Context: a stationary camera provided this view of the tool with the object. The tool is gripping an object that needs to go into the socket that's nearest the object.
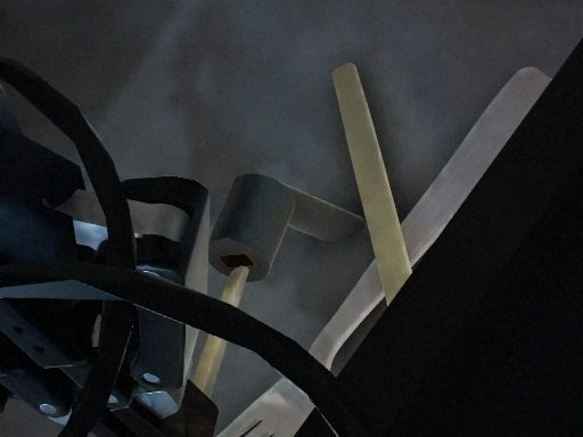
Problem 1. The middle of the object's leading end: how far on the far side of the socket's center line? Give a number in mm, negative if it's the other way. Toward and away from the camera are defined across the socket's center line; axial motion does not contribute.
-2.2
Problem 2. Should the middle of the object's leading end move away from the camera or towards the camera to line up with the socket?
Away
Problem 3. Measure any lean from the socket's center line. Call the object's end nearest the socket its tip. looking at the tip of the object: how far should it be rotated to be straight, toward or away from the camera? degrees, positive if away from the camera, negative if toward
-2.9°
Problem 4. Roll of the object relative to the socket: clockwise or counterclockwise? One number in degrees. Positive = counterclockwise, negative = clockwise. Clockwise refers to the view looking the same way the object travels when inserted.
+18.1
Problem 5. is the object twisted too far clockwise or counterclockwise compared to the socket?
counterclockwise
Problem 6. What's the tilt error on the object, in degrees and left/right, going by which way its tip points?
3.0° left
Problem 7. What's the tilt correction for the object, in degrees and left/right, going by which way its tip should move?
3.0° right
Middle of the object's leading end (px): x=240, y=269
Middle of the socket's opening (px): x=236, y=260
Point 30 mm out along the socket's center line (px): x=203, y=339
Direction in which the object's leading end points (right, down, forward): [0.25, -0.76, 0.61]
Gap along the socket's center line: 3.6 mm
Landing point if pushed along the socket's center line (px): x=244, y=259
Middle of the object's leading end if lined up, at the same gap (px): x=232, y=270
